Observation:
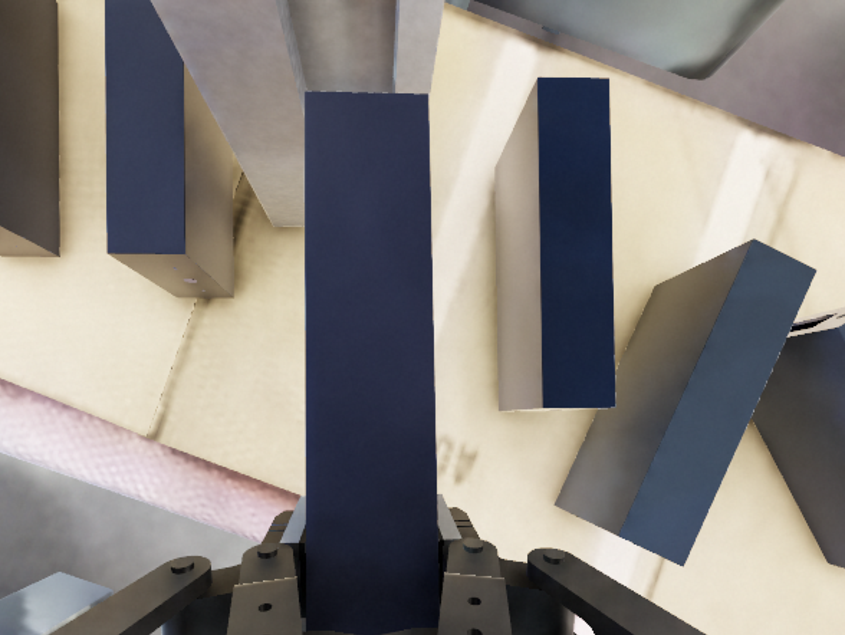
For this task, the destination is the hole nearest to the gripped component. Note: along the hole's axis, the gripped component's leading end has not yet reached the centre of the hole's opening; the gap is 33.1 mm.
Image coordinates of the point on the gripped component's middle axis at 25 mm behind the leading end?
(368, 241)
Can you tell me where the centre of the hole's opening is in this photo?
(345, 82)
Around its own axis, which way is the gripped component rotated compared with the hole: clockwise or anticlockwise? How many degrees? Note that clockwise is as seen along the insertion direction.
Clockwise, 1 degree
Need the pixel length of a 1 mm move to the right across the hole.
2.8
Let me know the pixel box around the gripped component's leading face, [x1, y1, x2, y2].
[303, 89, 429, 225]
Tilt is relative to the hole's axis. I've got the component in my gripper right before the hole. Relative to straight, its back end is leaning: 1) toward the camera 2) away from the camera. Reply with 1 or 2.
1
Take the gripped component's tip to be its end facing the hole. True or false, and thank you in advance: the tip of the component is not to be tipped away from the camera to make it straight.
True
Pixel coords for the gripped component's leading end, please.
(367, 173)
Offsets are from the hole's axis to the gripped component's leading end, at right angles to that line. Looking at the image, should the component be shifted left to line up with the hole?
Yes
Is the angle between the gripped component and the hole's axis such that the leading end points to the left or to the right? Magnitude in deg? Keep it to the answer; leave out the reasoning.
0 degrees
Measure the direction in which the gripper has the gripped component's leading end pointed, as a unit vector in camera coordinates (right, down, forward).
[-0.02, -1.00, 0.06]
